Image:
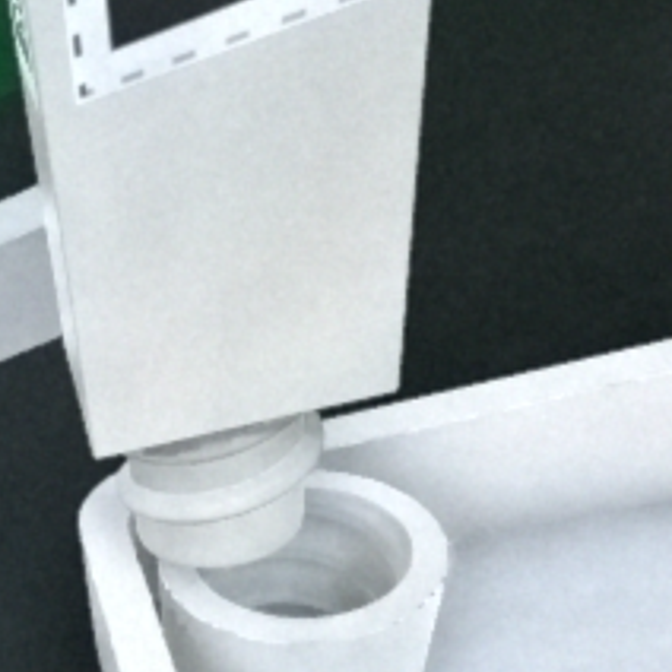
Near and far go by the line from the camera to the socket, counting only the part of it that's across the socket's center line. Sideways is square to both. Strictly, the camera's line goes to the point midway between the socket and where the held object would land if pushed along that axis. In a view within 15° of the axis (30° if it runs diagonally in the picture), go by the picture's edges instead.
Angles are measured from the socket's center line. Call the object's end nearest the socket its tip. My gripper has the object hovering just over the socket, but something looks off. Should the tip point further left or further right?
Further left.
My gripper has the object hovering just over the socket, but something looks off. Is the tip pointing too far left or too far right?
Too far right.
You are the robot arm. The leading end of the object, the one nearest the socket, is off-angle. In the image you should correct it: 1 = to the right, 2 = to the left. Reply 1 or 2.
2
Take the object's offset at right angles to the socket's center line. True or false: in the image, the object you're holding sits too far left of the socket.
True
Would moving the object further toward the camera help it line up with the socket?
Yes
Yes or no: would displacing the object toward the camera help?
Yes
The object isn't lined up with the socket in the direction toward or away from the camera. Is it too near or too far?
Too far
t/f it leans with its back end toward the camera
false
